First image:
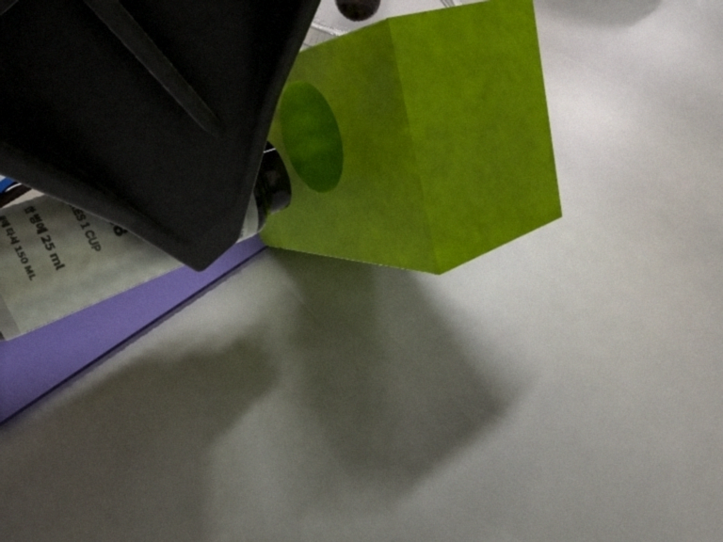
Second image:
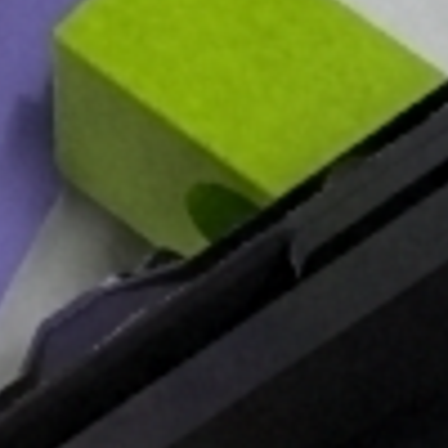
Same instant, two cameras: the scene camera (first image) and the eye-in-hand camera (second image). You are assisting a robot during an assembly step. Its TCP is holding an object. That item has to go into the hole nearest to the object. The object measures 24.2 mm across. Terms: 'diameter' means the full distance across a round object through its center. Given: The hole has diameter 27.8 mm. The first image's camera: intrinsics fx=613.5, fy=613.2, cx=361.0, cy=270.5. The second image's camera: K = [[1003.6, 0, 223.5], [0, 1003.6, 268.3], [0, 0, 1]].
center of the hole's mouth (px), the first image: [309, 138]
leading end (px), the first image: [270, 173]
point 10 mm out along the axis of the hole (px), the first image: [274, 148]
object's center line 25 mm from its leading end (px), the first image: [175, 210]
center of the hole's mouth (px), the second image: [242, 235]
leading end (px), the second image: [191, 280]
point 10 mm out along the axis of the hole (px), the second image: [211, 272]
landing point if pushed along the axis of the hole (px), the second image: [226, 238]
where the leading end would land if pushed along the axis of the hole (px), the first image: [309, 162]
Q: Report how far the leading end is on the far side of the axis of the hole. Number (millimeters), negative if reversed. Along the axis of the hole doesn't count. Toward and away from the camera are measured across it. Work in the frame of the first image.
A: 3
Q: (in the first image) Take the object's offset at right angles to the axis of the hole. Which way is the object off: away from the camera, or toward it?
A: away
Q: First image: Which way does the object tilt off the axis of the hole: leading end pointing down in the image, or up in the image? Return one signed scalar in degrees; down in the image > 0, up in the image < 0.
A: -4
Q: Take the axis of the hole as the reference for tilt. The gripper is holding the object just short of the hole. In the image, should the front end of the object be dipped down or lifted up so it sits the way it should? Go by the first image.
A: down
